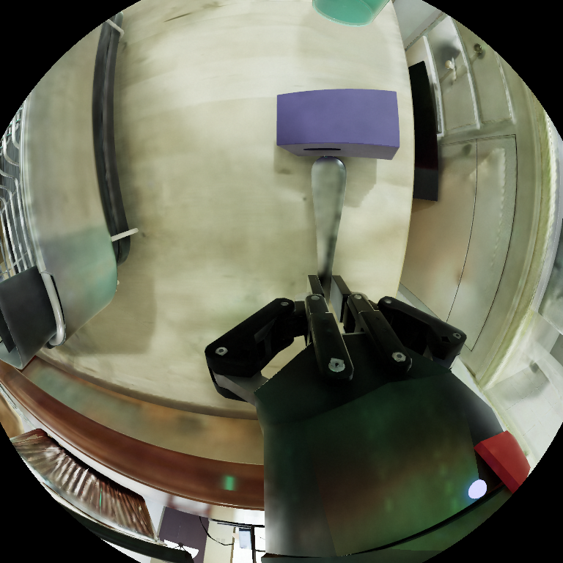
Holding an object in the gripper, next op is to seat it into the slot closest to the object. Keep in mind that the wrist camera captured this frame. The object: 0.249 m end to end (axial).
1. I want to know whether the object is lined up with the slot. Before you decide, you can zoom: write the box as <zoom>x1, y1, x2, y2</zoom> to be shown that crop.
<zoom>230, 80, 420, 270</zoom>
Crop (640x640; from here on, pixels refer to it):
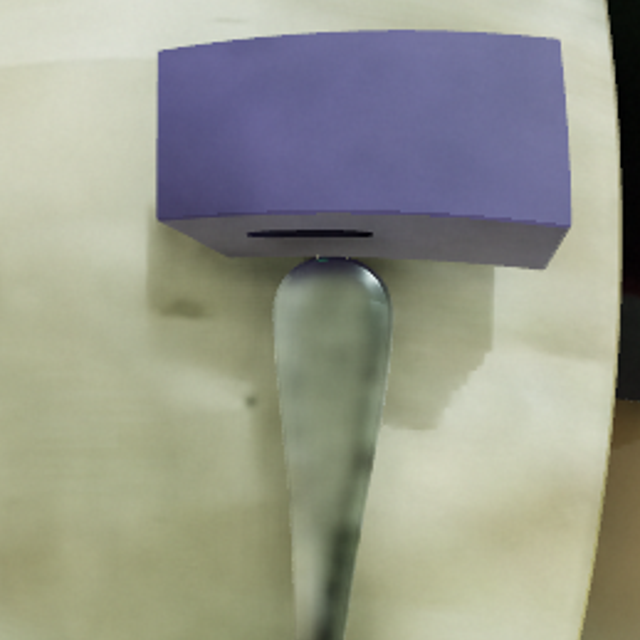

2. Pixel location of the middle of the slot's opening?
[308, 233]

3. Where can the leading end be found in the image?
[333, 256]

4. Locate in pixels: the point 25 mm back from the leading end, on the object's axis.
[331, 373]

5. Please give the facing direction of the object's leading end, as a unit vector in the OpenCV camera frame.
[-0.01, -0.91, -0.41]

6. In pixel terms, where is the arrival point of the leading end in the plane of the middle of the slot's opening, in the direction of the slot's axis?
[333, 238]

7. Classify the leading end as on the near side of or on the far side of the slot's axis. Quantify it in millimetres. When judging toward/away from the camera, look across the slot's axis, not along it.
Hard to tell from this view: probably between 3.0 mm to the near side and 7.0 mm to the far side. I'd look again from closer, or from another side.

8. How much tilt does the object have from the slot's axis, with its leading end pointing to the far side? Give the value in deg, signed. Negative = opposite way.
-2
